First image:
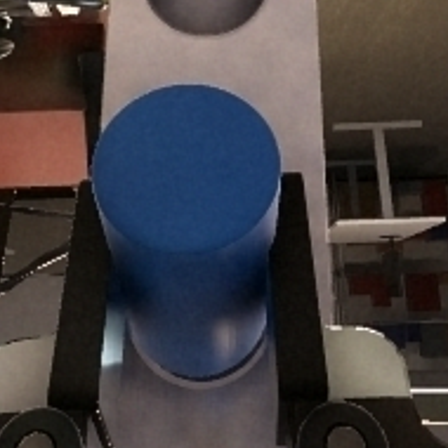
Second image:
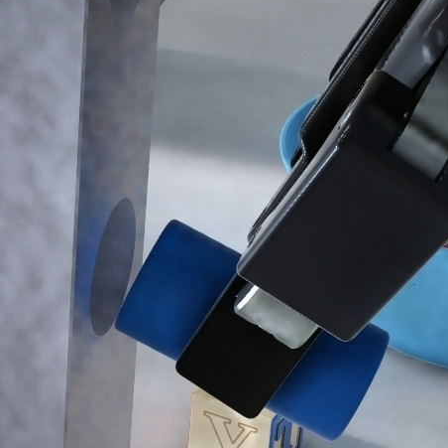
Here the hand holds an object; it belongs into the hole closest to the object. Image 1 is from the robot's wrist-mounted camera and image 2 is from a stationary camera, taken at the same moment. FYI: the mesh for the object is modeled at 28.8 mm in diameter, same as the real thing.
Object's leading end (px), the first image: (198, 302)
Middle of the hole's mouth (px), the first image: (200, 303)
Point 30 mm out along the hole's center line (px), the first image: (198, 303)
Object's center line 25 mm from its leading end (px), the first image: (193, 250)
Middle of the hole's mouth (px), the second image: (113, 267)
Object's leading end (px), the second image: (142, 272)
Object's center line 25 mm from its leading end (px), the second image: (238, 322)
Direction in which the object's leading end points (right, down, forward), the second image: [-0.88, -0.47, -0.05]
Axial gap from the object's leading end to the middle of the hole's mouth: 6.7 mm
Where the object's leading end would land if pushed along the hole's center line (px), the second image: (114, 266)
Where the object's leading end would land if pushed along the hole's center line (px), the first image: (198, 302)
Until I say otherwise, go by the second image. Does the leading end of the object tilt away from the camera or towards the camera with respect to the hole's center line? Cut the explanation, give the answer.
Towards
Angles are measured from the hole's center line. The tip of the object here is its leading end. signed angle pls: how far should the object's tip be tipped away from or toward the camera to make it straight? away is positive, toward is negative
+11°
